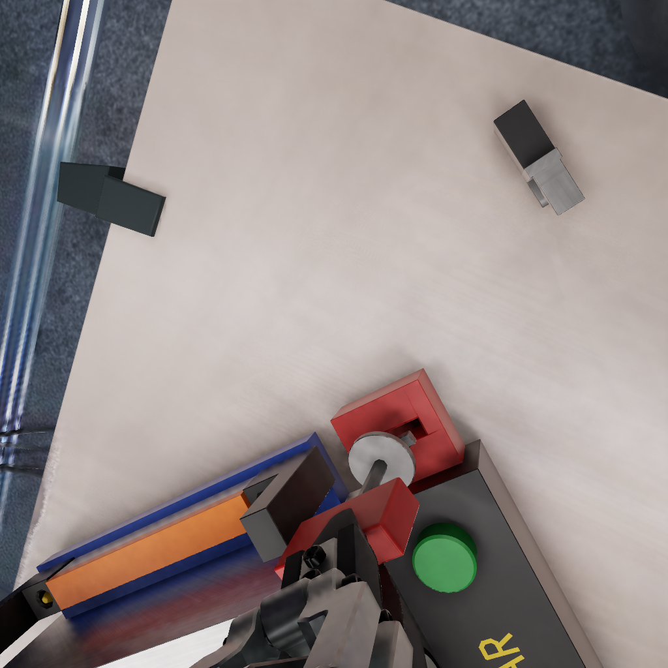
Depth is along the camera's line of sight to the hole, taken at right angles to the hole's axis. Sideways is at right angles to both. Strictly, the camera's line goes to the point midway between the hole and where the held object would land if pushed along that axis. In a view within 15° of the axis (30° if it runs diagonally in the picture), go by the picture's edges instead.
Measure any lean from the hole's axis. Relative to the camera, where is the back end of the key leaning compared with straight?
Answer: Away from the camera
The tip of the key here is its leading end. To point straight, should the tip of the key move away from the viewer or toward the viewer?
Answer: away
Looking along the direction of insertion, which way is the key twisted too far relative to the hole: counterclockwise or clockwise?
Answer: counterclockwise
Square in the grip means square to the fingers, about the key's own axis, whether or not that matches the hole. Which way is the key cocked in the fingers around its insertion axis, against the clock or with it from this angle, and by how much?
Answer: Against the clock, 7°
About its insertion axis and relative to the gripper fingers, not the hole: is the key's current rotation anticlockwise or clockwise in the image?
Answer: anticlockwise
